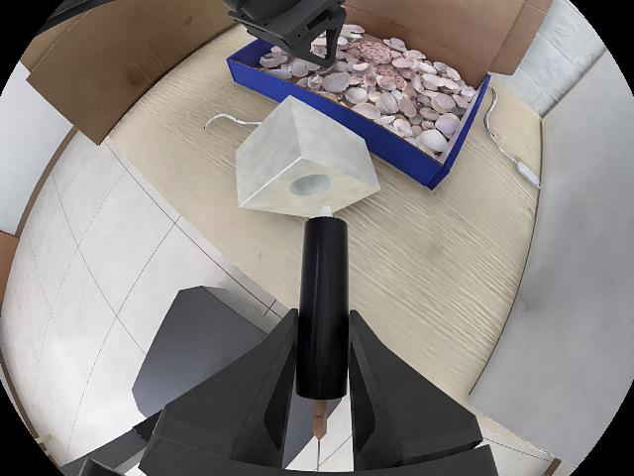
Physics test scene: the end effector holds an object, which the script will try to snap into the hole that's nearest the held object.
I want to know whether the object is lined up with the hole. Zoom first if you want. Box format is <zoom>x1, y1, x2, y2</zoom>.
<zoom>190, 140, 440, 390</zoom>
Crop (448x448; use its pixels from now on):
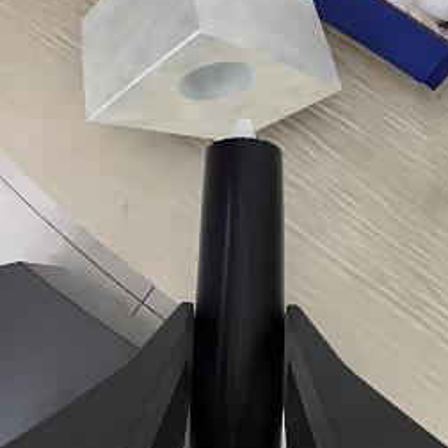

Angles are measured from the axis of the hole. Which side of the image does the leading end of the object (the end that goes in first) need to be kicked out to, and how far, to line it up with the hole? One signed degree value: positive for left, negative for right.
11.7°

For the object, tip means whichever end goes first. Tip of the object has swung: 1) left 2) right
2
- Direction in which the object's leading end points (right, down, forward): [0.03, -0.91, 0.40]
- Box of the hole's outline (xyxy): [177, 61, 257, 100]
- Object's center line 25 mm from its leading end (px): (242, 197)
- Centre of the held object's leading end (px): (244, 122)
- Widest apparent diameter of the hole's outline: 81 px
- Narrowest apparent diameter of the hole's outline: 36 px
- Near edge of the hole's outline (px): (212, 63)
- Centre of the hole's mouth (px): (217, 82)

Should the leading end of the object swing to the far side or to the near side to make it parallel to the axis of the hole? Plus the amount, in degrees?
Near side, 10.9 deg

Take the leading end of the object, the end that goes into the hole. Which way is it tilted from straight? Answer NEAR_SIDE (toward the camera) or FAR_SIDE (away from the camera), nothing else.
FAR_SIDE
